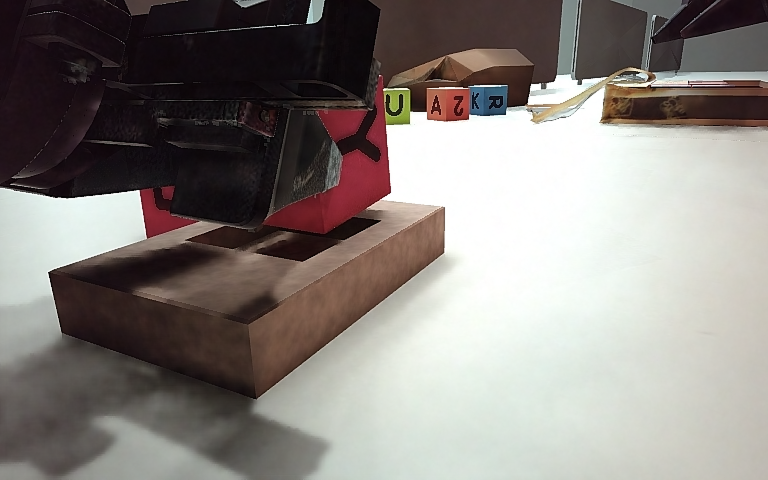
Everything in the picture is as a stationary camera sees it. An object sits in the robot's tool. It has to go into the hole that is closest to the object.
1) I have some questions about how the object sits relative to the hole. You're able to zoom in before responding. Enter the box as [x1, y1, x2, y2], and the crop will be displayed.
[40, 20, 490, 470]
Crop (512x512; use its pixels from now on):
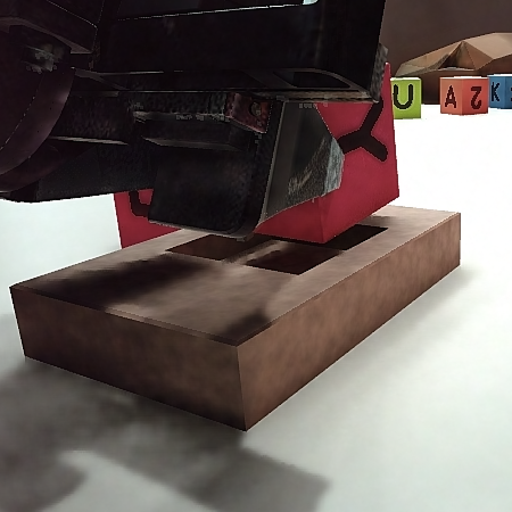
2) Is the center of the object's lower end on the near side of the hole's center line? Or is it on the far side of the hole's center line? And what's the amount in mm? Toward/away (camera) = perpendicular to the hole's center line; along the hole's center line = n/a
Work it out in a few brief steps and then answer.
Lower end at [308, 211], hole at [281, 238]
Gap along the axis ≈ 5.6 mm
Pushed straight in, it lands at [309, 225]
Its miss has a component of 11.5 px to the far side
Scale that way ≈ 0.74 px/mm
Offset = 11.5 / 0.74 = 15.5 mm
=> far side, 15.5 mm
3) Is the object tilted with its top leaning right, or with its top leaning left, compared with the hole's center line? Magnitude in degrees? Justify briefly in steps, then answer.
Lower end at [308, 211]
10 mm back along its center line: [305, 185]
If it were straight, that would be at [307, 184]
The difference has a component of 1.9 px left
At about 2.73 px/mm, that's 1.9 / 2.73 = 0.7 mm
Its top leans asin(0.7 / 10) = 4° that way, so its lower end points right
=> left, 4°
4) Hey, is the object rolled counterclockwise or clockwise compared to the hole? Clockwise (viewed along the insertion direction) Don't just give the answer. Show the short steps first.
Across its lower end, its midline runs from [257, 204] to [365, 218]
Matched to the hole, that would run from [256, 205] to [367, 217]
So it's rolled about 2° clockwise
=> clockwise
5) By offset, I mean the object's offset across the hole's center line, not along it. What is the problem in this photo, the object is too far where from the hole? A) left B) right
B
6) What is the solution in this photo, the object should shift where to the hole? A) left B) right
A
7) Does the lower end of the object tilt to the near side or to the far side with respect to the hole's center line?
far side
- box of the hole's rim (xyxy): [163, 212, 389, 275]
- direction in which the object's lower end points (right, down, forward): [0.08, 0.92, 0.39]
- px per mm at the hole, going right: 2.9
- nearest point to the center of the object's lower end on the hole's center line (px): [280, 223]
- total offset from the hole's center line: 18.6 mm
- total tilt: 6°
